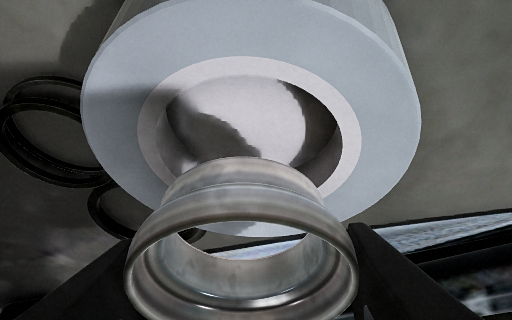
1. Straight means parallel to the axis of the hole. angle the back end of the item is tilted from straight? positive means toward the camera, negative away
+5.7°
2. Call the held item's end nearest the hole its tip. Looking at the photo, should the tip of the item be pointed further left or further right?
It should be pointed further right.
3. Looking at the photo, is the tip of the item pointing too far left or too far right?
It's pointing too far left.
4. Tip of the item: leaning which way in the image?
Left
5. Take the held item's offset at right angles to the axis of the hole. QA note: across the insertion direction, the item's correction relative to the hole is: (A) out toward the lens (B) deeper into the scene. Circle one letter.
A
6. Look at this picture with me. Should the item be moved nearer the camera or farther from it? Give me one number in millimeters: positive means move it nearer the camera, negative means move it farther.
+5 mm
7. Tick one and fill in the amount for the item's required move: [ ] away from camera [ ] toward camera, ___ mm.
Toward camera, 5 mm
